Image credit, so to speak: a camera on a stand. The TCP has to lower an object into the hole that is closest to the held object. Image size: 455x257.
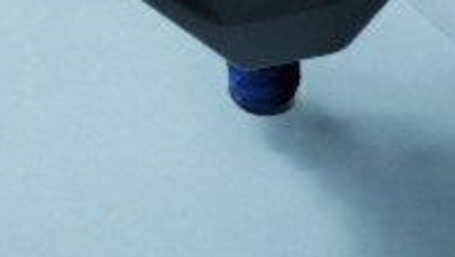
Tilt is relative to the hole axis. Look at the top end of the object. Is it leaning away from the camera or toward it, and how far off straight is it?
Toward the camera, 7 degrees
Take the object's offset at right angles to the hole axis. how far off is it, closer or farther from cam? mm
closer, 4 mm
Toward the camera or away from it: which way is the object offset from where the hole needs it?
Toward
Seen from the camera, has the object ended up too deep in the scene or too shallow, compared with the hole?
Too shallow
